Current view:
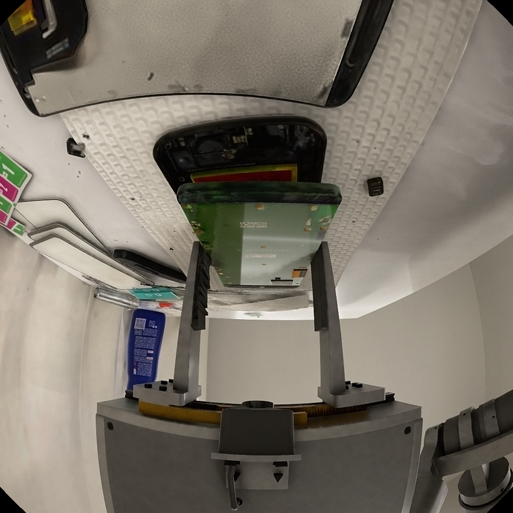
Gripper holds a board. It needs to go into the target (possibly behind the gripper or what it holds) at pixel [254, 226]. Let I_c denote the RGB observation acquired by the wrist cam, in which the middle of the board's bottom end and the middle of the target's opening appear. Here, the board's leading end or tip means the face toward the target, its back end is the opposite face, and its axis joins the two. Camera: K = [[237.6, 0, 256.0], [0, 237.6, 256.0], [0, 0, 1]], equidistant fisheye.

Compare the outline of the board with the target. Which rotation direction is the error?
Clockwise

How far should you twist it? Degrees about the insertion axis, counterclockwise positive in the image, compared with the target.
+5.3

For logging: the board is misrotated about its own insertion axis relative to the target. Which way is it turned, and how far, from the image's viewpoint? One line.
clockwise 5.3 degrees

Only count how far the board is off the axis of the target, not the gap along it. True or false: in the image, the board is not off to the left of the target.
True

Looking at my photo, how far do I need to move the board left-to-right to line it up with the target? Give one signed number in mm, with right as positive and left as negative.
-3.9 mm

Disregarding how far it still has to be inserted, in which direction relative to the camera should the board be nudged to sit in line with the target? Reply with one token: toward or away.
toward

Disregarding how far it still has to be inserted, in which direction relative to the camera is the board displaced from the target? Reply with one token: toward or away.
away

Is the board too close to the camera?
No.
